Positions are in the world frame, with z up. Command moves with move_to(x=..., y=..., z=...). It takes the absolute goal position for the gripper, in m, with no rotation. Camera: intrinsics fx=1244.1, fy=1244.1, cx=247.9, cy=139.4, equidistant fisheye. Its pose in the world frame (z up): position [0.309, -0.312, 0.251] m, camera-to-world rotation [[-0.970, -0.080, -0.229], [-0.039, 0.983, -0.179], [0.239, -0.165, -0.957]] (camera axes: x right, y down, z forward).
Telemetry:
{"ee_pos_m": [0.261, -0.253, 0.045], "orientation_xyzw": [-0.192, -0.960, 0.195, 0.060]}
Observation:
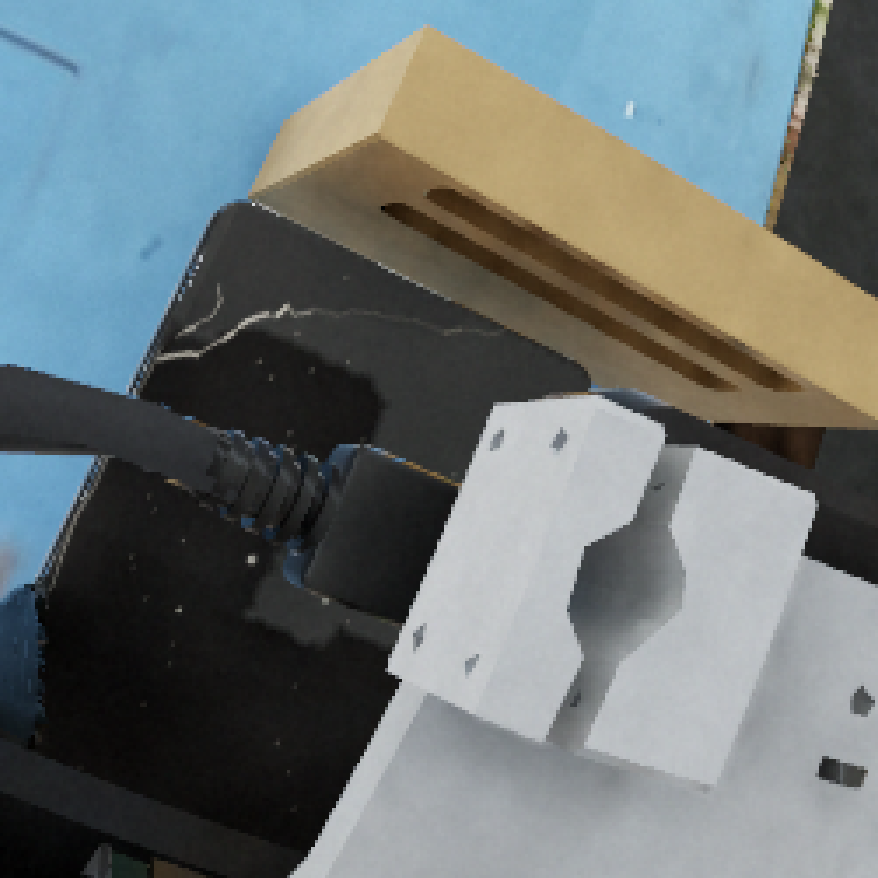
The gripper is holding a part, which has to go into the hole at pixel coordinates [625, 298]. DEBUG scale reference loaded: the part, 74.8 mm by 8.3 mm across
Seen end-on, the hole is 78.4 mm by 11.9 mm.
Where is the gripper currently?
[0.261, -0.253, 0.045]
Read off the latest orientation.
[-0.192, -0.960, 0.195, 0.060]
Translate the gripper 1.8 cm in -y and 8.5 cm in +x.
move_to(x=0.346, y=-0.271, z=0.045)
